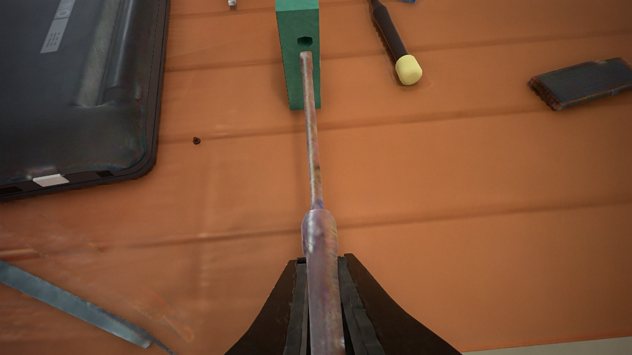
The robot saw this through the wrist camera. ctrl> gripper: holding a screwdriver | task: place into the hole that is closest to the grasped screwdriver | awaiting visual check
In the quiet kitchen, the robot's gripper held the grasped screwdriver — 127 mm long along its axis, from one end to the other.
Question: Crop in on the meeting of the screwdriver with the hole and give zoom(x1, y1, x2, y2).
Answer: zoom(250, 10, 370, 130)
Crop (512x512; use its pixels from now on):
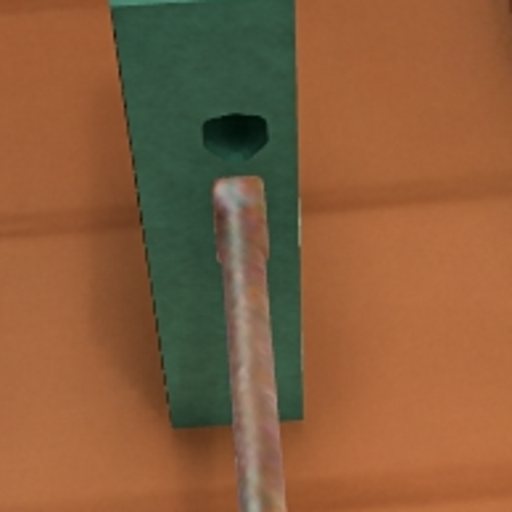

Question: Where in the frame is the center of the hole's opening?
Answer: (235, 138)

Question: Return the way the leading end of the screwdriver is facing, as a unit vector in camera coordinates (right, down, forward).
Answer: [-0.07, -0.90, 0.42]

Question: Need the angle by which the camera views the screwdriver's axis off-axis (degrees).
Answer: 43.2°

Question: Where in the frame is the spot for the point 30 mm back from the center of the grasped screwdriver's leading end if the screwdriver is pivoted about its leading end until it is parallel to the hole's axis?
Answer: (253, 402)

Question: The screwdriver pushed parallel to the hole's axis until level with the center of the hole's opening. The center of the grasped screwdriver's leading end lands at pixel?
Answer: (233, 123)

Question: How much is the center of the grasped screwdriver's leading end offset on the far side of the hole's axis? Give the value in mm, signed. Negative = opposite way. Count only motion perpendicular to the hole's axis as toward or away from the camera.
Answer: -2

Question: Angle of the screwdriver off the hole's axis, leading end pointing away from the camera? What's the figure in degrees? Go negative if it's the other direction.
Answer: -5.1
